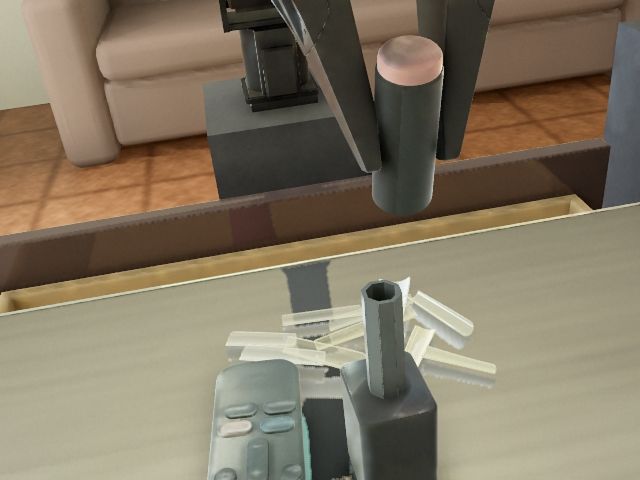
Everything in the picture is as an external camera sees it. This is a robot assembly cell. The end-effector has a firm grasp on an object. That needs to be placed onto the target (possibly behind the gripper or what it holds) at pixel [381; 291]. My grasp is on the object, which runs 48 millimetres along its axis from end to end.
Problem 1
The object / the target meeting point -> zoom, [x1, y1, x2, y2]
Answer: [250, 0, 620, 370]
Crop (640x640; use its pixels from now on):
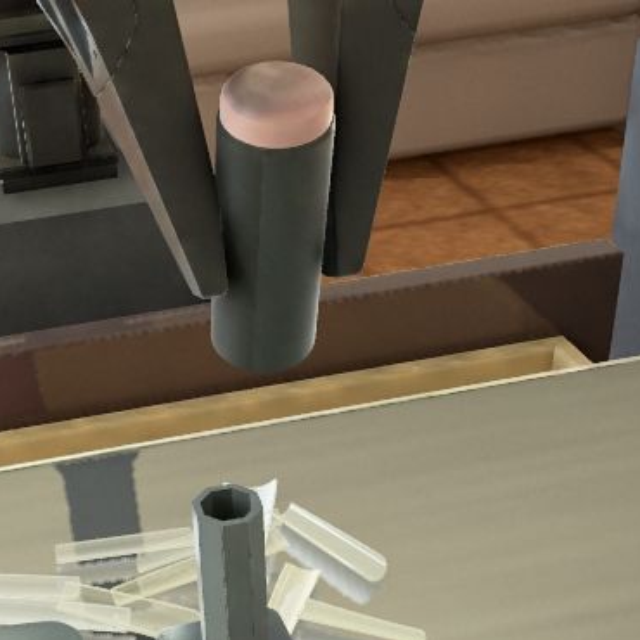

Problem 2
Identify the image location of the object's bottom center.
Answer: [262, 334]

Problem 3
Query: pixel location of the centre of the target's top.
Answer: [227, 504]

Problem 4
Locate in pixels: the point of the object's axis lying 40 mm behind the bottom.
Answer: [274, 133]

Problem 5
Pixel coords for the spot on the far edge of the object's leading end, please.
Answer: [261, 298]

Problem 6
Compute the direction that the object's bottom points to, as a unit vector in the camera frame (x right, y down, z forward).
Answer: [0.05, 0.65, 0.76]

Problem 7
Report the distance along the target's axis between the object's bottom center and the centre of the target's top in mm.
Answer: 33 mm

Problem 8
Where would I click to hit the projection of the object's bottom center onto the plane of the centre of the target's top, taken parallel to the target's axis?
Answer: [268, 497]

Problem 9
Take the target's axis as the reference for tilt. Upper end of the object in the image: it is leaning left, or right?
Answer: right

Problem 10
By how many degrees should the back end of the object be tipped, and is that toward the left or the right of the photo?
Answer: 3°, toward the left.

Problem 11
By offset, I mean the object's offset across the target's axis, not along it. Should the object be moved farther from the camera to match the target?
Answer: No

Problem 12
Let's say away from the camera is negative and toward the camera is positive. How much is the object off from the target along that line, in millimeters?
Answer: -1 mm

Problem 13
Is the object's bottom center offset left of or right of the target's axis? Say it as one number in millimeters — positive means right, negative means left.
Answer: 7

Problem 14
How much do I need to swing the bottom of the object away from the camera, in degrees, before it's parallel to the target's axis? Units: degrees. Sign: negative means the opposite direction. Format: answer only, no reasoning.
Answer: -18

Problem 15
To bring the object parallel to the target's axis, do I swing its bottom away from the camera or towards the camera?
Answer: towards

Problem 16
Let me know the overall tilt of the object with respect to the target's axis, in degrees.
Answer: 18 degrees
